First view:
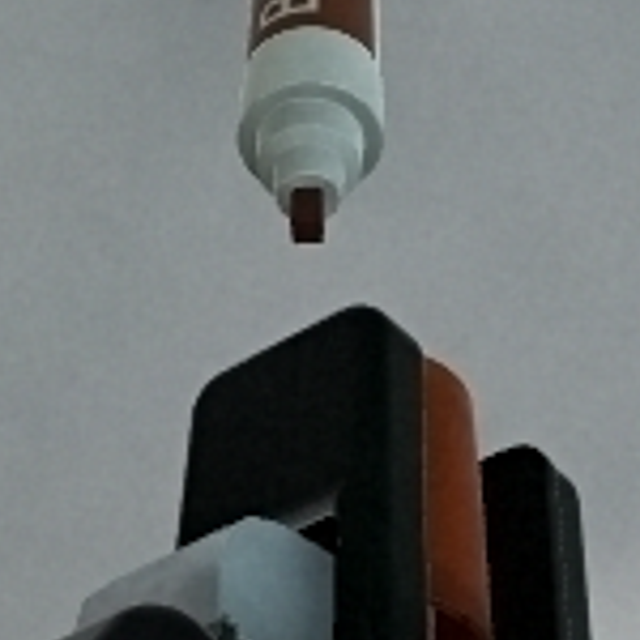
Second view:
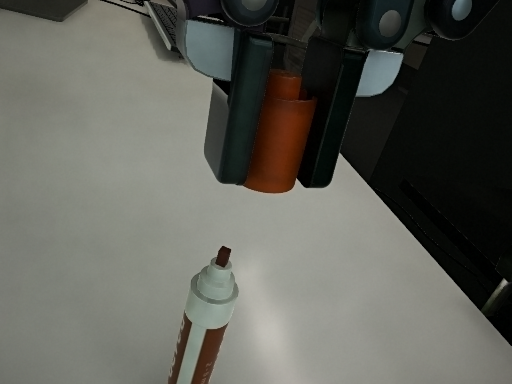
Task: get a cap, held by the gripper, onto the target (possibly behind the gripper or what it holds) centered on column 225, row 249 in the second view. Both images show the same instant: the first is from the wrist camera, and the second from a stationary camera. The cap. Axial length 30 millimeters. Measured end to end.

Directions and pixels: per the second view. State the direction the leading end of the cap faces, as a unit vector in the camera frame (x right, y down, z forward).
[-0.17, 0.89, 0.43]
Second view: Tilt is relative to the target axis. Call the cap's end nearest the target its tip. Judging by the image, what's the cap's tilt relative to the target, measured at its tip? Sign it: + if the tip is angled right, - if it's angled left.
5°
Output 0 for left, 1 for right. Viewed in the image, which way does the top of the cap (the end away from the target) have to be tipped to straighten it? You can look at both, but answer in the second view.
1
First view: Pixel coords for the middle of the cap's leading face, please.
(376, 408)
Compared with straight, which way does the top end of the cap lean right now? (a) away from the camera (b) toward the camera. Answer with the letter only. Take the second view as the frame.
a
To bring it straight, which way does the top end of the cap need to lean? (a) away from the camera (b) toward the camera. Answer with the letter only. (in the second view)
b
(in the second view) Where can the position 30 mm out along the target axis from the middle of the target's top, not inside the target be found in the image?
(246, 173)
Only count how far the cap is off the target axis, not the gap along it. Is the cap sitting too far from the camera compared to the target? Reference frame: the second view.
No
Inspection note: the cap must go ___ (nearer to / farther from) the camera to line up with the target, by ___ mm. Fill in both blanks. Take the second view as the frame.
Farther from, 9.0 mm
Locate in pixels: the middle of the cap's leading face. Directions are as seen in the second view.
(263, 179)
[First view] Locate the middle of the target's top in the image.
(307, 232)
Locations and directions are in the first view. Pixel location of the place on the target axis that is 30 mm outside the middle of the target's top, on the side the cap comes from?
(300, 429)
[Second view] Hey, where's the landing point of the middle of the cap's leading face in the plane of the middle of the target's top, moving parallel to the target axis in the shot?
(235, 269)
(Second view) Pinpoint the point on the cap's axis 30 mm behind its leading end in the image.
(284, 73)
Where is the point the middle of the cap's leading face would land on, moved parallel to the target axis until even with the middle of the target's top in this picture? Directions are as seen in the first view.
(373, 182)
